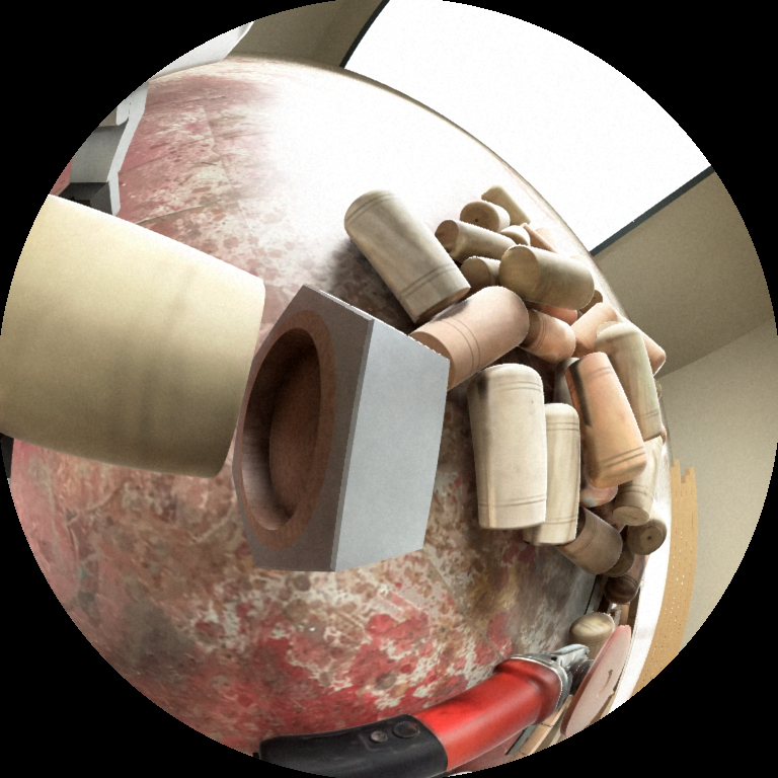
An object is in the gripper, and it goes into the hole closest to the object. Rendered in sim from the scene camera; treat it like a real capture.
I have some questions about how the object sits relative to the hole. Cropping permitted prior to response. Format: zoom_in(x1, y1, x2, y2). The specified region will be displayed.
zoom_in(0, 170, 460, 630)
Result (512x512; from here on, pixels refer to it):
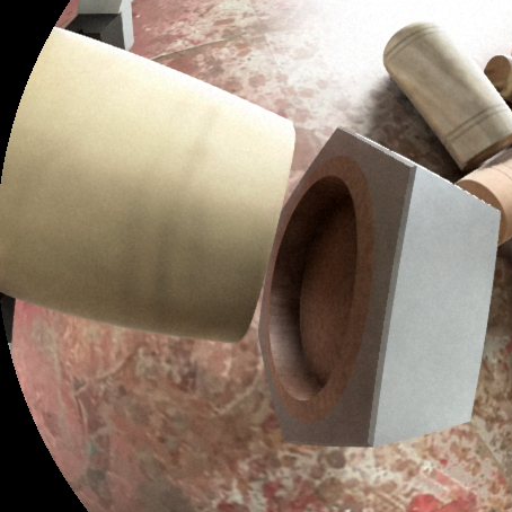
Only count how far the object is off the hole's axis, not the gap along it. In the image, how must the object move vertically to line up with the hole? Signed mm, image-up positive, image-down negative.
-11 mm
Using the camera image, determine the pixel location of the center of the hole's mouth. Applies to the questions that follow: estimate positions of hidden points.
(299, 284)
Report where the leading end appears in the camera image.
(253, 229)
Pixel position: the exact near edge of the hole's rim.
(352, 305)
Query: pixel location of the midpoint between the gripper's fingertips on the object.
(40, 172)
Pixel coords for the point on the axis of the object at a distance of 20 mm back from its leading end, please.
(179, 208)
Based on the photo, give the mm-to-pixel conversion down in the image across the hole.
3.8
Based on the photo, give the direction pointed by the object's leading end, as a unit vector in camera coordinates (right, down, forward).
[0.70, 0.23, 0.67]
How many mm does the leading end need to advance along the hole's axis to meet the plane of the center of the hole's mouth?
14 mm
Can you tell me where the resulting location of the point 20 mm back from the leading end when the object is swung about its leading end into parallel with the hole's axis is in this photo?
(179, 208)
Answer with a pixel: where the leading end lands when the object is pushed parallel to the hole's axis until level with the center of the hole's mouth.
(303, 242)
